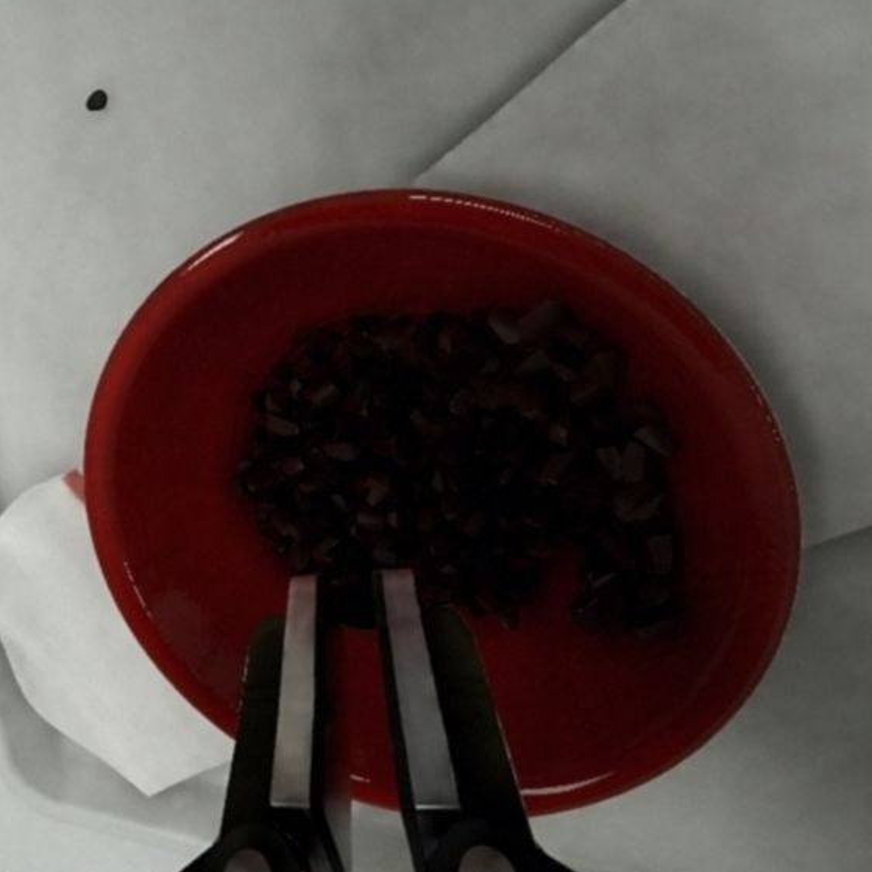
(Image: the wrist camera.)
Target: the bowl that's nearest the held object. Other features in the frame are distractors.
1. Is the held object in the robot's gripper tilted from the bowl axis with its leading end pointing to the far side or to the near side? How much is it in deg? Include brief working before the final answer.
Leading end at (358, 599)
10 mm back along its center line: (358, 642)
If it were straight, that would be at (348, 638)
The difference has a component of 0.3 px to the far side
At about 4.99 px/mm, that's 0.3 / 4.99 = 0.1 mm
Its tail end leans asin(0.1 / 10) = 1° that way, so its leading end points to the near side
So: Near side, 1 degree
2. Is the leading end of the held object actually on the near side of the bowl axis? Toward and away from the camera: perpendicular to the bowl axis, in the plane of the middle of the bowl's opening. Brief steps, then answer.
Leading end at (358, 599), bowl at (380, 551)
Gap along the axis ≈ 32.7 mm
Pushed straight in, it lands at (381, 512)
Its miss has a component of 37.5 px to the near side
Scale that way ≈ 3.69 px/mm
Offset = 37.5 / 3.69 = 10.2 mm
So: Yes
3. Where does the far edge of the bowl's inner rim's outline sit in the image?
(323, 774)
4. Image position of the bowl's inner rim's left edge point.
(108, 464)
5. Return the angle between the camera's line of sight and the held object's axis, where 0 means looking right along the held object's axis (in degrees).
39 degrees
